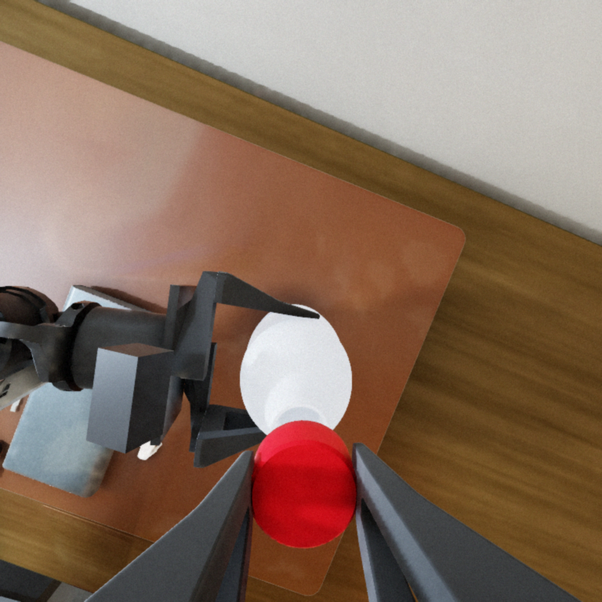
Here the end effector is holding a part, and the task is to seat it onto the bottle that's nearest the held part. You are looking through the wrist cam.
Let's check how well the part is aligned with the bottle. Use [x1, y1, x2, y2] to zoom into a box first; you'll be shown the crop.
[180, 320, 410, 550]
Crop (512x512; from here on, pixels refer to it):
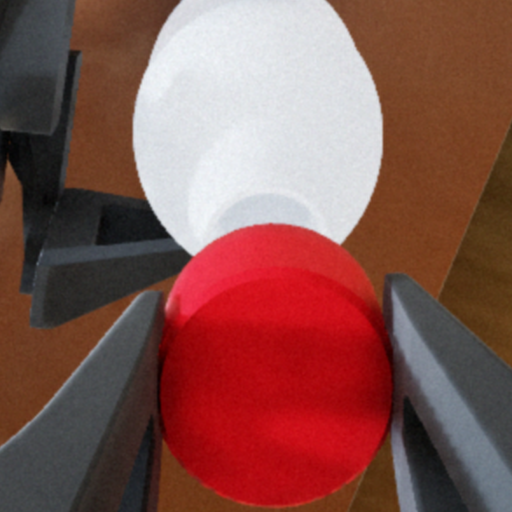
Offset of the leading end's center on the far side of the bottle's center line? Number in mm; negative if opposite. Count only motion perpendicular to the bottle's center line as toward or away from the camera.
-3.1
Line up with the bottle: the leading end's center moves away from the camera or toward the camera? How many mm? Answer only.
away, 3.1 mm
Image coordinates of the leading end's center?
[272, 329]
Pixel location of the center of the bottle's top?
[267, 251]
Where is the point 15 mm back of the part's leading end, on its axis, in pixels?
[276, 390]
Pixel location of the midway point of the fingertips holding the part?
[273, 322]
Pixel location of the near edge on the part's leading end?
[264, 222]
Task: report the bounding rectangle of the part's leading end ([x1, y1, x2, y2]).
[162, 222, 381, 436]
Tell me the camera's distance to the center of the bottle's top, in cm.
15.8 cm
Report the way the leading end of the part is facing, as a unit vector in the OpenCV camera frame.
[-0.03, -0.03, 1.00]
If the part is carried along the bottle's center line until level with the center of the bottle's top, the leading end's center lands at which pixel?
[265, 234]
